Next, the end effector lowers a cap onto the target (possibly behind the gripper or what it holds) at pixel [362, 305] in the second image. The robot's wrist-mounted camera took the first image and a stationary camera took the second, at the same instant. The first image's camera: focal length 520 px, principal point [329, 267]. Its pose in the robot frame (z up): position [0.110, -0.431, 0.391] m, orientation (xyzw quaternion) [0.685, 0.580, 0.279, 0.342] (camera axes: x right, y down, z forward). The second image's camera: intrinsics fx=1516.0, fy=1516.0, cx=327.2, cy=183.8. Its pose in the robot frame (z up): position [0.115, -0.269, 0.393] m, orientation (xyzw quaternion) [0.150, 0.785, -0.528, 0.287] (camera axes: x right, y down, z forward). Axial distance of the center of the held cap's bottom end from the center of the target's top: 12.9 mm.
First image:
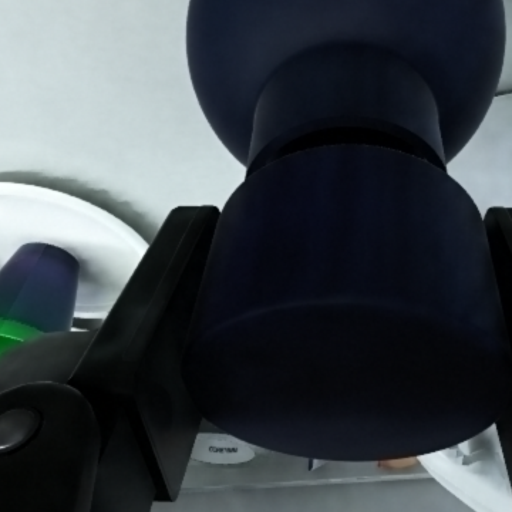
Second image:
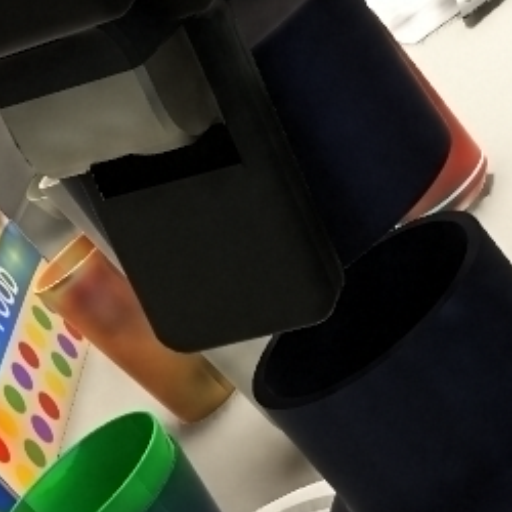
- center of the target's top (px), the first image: [346, 202]
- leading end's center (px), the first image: [349, 251]
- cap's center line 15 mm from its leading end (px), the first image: [347, 328]
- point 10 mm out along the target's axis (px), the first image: [346, 244]
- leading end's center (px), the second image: [310, 226]
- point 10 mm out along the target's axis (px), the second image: [315, 248]
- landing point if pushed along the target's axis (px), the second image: [372, 301]
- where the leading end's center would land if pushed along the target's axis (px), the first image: [348, 195]

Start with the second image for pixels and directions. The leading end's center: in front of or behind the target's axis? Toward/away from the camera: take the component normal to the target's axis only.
in front

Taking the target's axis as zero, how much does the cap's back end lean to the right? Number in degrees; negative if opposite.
+4

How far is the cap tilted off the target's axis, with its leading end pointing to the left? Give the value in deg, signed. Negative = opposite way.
+4

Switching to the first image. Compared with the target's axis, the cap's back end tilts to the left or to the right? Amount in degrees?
left, 1°
